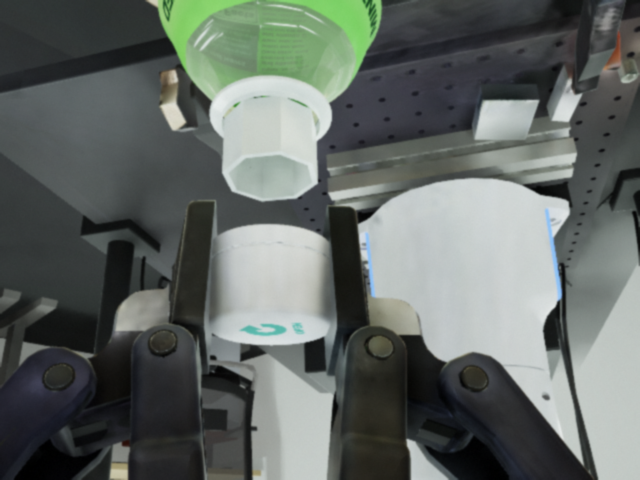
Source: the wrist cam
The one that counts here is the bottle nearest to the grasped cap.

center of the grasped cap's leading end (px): (271, 248)
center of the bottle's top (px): (270, 178)
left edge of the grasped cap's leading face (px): (210, 248)
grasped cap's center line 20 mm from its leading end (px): (270, 327)
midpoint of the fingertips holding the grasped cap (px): (270, 228)
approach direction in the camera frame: [-0.03, -0.90, 0.43]
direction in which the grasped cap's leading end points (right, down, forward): [-0.02, -0.91, 0.41]
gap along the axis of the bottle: 18.8 mm
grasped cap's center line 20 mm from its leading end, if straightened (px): (271, 327)
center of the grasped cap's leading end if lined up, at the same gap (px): (270, 244)
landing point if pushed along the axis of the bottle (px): (271, 182)
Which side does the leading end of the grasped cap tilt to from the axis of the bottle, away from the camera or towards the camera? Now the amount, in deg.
towards, 1 deg
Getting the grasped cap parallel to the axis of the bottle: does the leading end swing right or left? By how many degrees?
left, 1 deg
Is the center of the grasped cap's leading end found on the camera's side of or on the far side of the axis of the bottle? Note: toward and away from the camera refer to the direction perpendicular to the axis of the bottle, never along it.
far side
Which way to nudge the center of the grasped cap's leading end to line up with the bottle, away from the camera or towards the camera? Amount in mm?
towards, 2.4 mm
